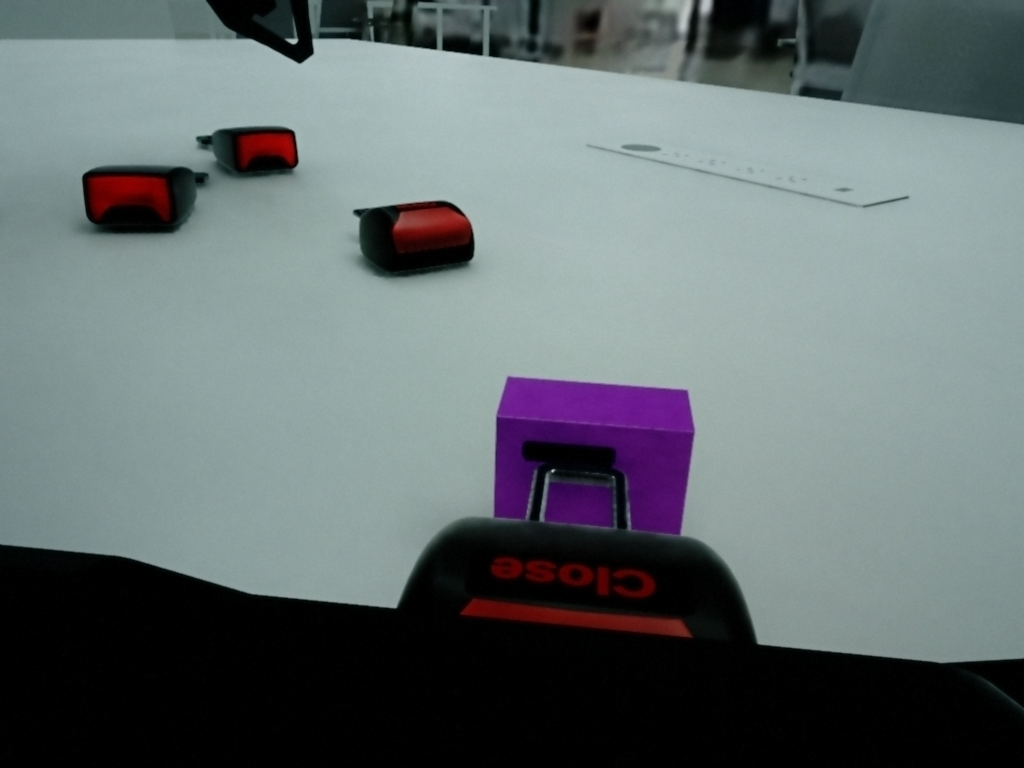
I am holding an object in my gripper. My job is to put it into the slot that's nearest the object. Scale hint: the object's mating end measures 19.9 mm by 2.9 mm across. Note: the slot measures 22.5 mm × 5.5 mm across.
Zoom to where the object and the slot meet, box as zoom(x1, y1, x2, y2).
zoom(390, 290, 790, 690)
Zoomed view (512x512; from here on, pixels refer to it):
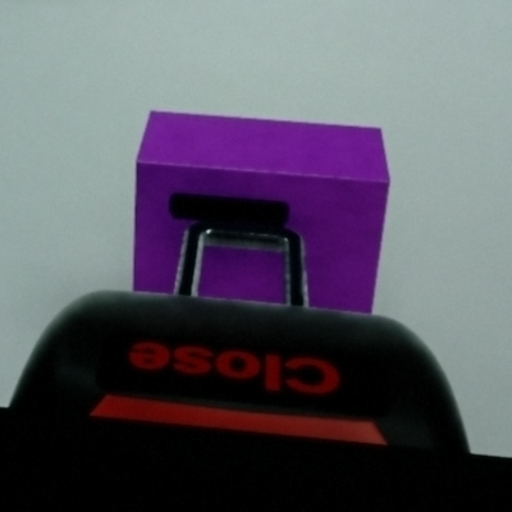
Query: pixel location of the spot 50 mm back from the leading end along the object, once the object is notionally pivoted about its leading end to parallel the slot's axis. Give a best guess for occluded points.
(229, 428)
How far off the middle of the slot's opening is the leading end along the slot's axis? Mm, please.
18 mm
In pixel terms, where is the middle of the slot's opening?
(228, 210)
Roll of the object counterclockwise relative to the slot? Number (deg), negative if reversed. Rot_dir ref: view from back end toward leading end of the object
-1
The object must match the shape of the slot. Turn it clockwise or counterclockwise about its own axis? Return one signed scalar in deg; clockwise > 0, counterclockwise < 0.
-1
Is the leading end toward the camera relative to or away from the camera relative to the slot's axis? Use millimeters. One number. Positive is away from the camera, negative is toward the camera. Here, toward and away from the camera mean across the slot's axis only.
-7
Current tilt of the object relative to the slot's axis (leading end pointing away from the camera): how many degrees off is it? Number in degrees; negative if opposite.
4
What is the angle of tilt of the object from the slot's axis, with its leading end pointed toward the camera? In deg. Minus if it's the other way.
-4
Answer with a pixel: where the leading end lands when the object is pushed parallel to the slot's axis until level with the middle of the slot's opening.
(248, 179)
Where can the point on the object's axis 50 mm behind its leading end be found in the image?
(234, 404)
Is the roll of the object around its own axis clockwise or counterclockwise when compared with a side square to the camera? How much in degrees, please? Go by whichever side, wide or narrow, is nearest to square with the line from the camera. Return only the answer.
clockwise, 1°
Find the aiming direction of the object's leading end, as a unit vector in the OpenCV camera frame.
[0.10, -0.35, 0.93]
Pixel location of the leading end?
(244, 229)
